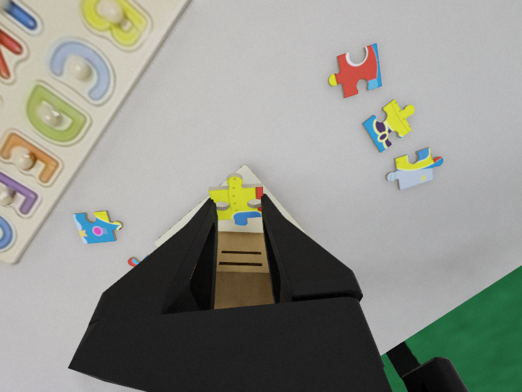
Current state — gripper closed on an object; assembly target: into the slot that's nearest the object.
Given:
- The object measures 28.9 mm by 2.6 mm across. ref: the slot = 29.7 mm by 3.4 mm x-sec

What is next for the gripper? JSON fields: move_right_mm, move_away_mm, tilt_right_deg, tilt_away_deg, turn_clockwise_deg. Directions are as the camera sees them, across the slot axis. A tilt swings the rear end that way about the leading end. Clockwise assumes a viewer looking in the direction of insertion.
{"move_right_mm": 0.3, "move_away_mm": -3.8, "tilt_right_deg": 6, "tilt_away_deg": 34, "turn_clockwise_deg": 3}

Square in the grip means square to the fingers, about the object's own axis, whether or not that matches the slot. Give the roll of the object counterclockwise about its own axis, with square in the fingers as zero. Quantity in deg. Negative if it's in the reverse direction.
-0.4

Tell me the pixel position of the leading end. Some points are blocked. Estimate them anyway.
(241, 224)

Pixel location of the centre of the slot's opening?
(240, 263)

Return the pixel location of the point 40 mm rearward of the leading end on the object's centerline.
(235, 184)

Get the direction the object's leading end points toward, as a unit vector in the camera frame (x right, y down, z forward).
[0.02, 0.62, 0.78]

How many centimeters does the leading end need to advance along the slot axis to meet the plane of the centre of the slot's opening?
2.77 cm

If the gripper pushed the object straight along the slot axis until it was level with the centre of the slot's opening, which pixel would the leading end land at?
(240, 260)
